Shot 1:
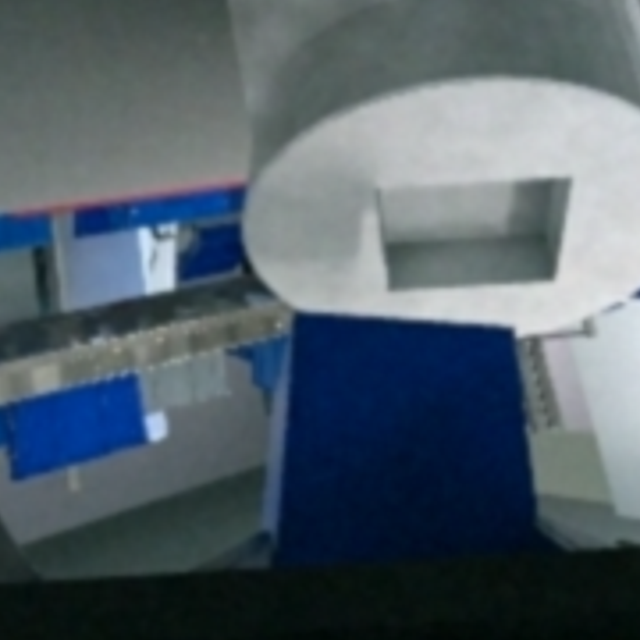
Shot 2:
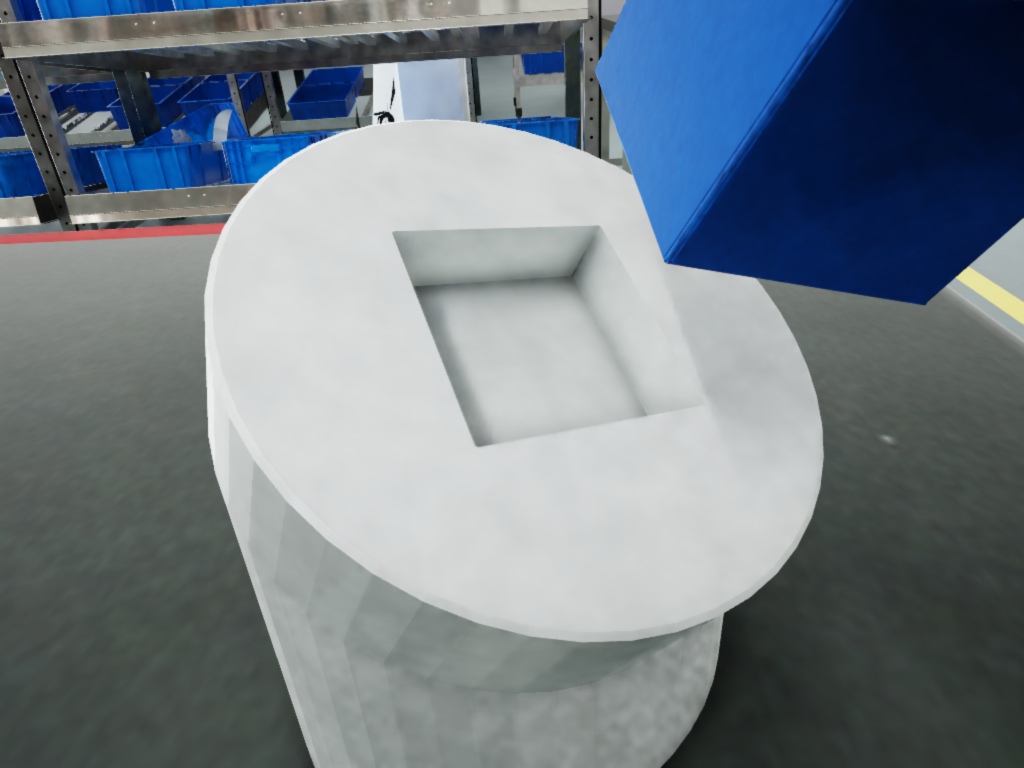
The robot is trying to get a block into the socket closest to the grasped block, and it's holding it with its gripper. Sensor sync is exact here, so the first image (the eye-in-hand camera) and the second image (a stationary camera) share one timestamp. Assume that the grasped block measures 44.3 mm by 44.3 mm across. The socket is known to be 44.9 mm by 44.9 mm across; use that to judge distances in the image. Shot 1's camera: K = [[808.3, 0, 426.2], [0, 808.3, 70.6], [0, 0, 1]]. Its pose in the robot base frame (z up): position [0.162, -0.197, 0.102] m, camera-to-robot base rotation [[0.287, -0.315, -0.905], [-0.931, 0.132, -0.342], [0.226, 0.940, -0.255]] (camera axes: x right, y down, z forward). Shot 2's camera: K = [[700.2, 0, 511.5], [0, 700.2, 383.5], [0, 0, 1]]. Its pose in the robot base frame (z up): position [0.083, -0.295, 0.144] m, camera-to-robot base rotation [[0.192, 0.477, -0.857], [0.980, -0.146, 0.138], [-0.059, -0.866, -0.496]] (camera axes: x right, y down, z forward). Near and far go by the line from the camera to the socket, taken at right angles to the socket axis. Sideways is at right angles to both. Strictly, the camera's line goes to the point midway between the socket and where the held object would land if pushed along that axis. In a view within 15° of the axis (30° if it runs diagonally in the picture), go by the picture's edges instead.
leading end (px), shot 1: (386, 367)
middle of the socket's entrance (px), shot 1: (472, 238)
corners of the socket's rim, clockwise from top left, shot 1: (375, 188), (572, 176), (555, 281), (386, 291)
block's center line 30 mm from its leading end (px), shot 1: (387, 522)
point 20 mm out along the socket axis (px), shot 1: (480, 312)
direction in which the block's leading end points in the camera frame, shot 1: [-0.04, -0.71, 0.70]
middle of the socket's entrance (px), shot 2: (548, 318)
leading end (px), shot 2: (751, 182)
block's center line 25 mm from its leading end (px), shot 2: (864, 24)
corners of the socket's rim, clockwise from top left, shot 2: (391, 231), (600, 225), (705, 405), (475, 447)
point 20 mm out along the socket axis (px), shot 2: (593, 235)
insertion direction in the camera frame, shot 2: [-0.31, 0.57, 0.76]
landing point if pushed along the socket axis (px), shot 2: (652, 319)
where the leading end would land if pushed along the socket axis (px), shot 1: (383, 237)
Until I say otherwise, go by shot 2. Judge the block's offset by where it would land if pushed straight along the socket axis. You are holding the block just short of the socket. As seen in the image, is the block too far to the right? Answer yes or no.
Yes
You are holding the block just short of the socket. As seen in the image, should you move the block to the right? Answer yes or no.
No
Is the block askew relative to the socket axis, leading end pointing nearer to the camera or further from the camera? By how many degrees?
nearer, 1 degree
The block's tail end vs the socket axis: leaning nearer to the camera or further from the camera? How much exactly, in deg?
further, 1 degree
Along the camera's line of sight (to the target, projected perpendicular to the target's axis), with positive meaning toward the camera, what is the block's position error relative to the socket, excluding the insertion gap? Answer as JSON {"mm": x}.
{"mm": -14.9}
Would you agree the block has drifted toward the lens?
No
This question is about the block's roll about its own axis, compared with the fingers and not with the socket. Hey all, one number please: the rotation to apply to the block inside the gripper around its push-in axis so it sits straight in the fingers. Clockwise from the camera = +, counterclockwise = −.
-12°
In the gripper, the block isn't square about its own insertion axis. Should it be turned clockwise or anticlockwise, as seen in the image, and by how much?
anticlockwise, 12°
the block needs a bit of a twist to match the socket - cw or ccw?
ccw
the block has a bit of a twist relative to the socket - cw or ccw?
cw
